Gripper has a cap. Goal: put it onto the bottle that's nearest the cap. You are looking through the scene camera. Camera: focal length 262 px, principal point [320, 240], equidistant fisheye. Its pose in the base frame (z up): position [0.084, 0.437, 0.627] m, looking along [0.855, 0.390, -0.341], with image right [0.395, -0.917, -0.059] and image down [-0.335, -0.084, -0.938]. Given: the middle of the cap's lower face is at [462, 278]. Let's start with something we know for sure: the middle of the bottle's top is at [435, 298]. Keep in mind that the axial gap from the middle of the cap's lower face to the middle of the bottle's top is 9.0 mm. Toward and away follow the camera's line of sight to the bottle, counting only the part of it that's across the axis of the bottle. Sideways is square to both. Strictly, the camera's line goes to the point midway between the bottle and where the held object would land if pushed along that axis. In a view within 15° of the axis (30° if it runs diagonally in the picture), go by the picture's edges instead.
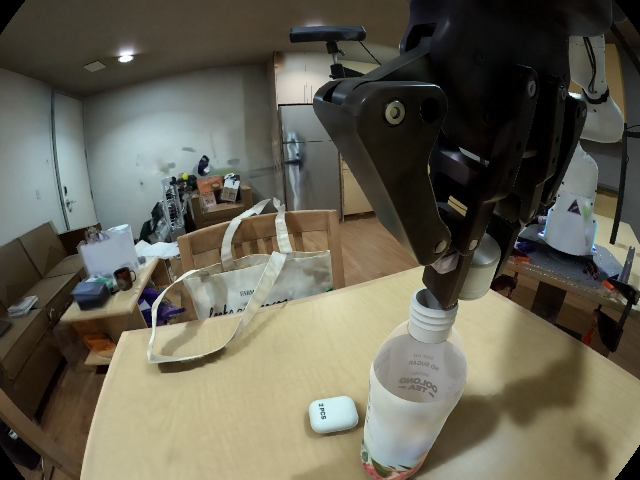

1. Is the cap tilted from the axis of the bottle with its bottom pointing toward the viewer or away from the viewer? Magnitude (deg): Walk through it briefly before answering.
If it were straight, the cap would be seen about 63° from end-on
It's seen about 47° from end-on
Its top leans 63 - 47 = 16° toward the viewer, so its bottom points away from the viewer
Final answer: 16° away
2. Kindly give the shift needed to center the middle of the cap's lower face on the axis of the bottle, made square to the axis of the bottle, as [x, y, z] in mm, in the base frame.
[-8.7, 14.3, 0.0]
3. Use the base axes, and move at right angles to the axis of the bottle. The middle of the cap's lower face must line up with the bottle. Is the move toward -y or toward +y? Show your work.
Move to the right ≈ -13.0 mm, along [-0.13, -0.99, 0.00]
Move away from the viewer ≈ -10.4 mm, along [0.99, -0.13, 0.00]
y: -13.0 × -0.99 + -10.4 × -0.13 = 14.2 mm
Final answer: +y
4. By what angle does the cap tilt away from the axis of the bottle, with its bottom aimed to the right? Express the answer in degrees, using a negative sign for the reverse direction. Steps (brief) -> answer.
Bottom at [462, 278]
10 mm back along its center line: [467, 264]
If it were straight, that would be at [465, 261]
The difference has a component of 1.4 px to the right
At about 1.82 px/mm, that's 1.4 / 1.82 = 0.8 mm
Its top leans asin(0.8 / 10) = 5° that way, so its bottom points to the left
Final answer: -5
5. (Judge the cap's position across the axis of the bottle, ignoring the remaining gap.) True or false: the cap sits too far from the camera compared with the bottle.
True
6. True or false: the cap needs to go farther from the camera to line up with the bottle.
False
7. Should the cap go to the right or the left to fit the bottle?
It should go to the left.
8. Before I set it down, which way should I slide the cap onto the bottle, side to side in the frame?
Left
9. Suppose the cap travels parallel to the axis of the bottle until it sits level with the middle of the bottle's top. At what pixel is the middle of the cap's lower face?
[460, 292]
